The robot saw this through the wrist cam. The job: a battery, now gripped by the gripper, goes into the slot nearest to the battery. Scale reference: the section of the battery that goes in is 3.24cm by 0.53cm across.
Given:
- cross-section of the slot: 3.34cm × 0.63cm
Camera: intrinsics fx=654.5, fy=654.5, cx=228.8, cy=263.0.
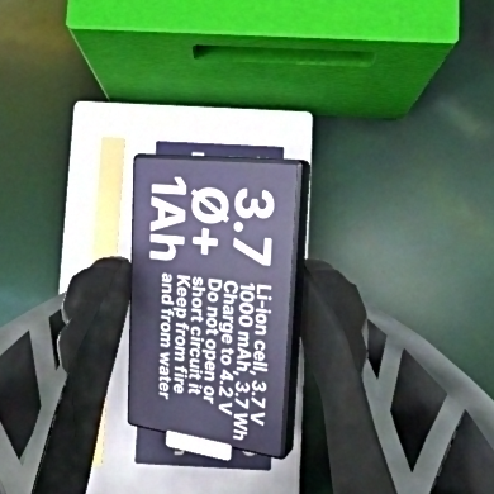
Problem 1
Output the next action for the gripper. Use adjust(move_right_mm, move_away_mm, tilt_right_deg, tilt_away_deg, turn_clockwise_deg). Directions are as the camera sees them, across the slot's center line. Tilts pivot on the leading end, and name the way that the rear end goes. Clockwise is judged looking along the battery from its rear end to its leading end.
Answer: adjust(10.7, 3.7, 0, -15, 21)

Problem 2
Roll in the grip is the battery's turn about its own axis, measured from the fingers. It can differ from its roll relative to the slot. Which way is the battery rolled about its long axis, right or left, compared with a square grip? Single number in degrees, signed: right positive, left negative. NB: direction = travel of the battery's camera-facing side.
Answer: -24

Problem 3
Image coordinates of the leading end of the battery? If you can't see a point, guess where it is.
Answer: (218, 156)

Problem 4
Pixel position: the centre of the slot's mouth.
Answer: (283, 56)

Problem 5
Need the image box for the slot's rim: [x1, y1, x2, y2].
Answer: [191, 44, 378, 66]

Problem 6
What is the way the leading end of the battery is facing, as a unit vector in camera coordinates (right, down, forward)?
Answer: [0.04, -0.99, -0.15]

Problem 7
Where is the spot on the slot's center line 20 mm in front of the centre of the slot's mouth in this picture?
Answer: (278, 162)

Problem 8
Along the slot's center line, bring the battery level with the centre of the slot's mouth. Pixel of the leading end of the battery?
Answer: (224, 44)
